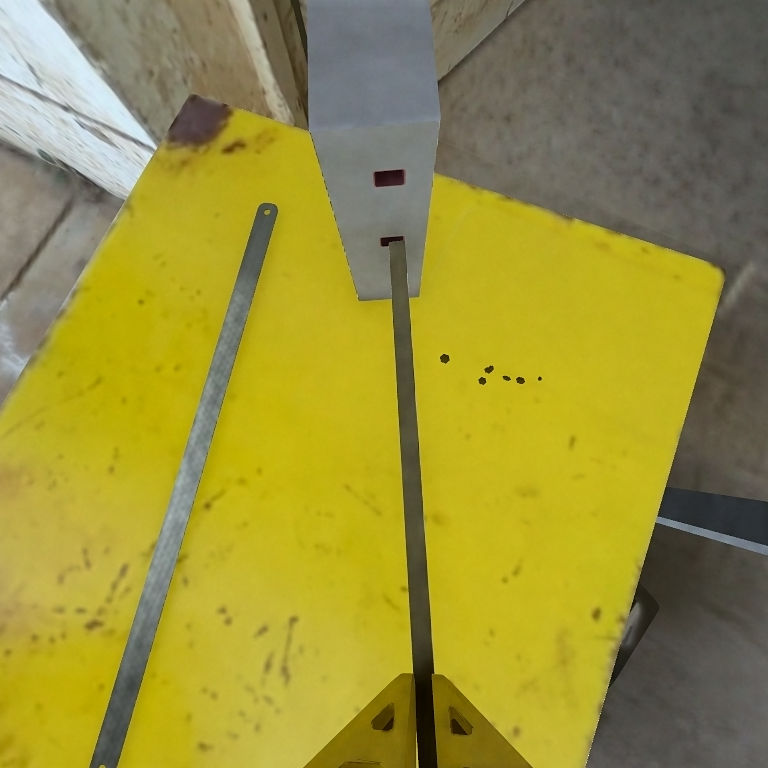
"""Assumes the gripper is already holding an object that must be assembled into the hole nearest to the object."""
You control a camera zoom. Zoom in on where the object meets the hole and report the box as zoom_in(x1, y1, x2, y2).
zoom_in(310, 170, 480, 340)
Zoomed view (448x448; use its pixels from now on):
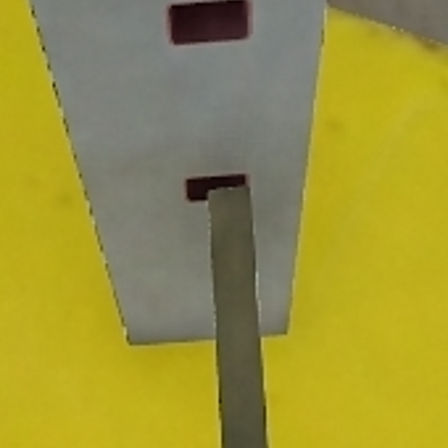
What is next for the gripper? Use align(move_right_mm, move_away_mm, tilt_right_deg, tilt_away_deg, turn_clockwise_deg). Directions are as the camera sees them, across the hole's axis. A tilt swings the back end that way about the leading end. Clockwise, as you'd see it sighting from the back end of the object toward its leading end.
align(-1.8, 9.7, 0, 1, 5)
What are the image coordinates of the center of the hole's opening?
(216,188)
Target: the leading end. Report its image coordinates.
(229,192)
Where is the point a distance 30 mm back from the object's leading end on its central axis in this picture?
(241,389)
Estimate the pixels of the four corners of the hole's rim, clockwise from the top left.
(185,178), (246,174), (246,197), (187,202)
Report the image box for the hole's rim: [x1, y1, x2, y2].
[185, 174, 246, 202]
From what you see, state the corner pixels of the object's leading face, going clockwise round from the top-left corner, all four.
(206,188), (250,183), (251,195), (209,201)
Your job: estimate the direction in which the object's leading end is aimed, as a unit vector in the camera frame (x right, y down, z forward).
[-0.05, -0.98, 0.20]
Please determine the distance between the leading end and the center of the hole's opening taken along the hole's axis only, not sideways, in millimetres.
7 mm
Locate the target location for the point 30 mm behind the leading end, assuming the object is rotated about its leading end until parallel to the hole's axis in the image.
(242,390)
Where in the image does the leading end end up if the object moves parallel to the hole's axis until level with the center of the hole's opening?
(226,147)
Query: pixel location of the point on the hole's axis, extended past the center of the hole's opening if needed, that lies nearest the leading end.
(219,230)
